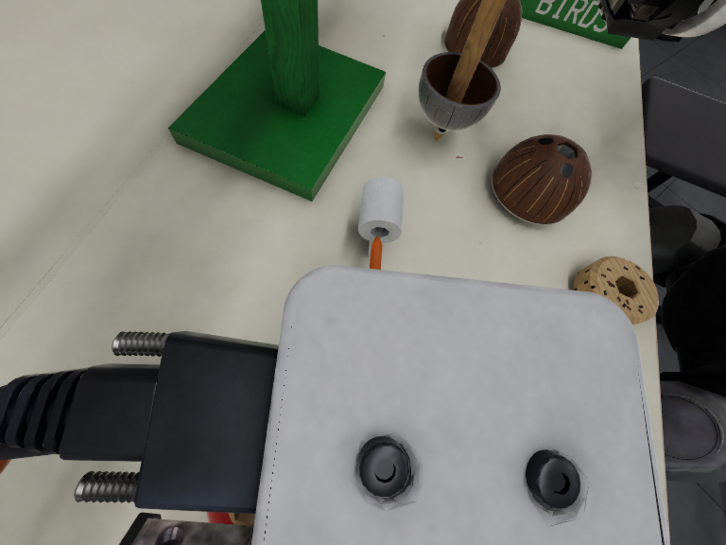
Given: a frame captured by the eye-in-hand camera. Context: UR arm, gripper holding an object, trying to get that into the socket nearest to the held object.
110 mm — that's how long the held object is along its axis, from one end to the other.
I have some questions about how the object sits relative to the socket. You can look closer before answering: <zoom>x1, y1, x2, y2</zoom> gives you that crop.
<zoom>320, 190, 420, 290</zoom>
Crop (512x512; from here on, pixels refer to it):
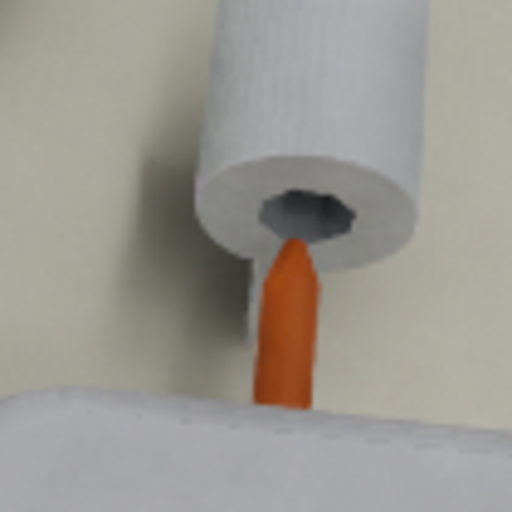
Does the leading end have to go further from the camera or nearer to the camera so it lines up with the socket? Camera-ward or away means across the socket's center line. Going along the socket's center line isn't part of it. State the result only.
Further
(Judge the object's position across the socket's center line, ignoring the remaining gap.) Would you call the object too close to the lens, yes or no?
Yes
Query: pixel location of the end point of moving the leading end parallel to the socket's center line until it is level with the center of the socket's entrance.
[299, 185]
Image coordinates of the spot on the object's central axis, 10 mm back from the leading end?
[287, 320]
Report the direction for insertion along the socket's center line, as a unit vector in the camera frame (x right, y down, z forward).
[0.09, -0.91, 0.41]
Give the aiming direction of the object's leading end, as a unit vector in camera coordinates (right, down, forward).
[0.09, -0.91, 0.40]
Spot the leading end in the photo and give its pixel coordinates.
[294, 244]
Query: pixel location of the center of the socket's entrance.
[306, 216]
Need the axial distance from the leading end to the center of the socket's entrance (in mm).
8.0
